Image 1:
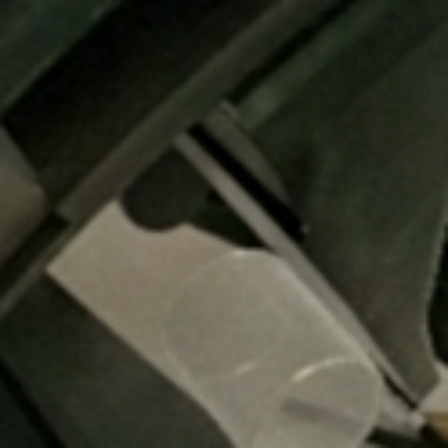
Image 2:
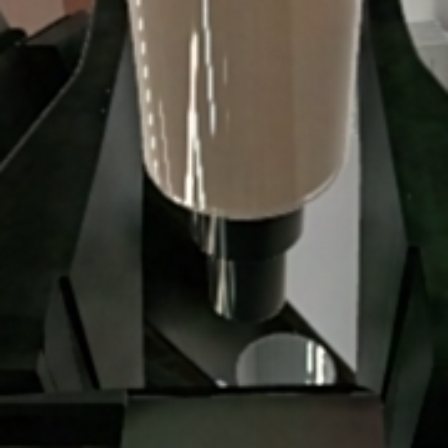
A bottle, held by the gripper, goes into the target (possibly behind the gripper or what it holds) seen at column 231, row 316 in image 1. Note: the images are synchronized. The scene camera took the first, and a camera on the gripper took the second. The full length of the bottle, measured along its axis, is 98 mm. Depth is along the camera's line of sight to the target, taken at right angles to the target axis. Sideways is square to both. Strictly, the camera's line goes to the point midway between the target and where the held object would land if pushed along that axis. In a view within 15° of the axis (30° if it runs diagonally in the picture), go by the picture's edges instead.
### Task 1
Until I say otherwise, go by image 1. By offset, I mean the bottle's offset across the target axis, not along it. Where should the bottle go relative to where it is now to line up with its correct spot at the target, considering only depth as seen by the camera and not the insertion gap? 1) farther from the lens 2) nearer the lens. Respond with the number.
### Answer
1
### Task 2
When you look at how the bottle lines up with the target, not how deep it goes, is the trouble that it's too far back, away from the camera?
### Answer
No
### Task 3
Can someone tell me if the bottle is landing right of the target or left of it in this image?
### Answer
It's landing right of it.
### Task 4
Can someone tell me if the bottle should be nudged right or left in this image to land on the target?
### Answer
It should be nudged left.
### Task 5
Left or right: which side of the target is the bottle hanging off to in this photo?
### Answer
right
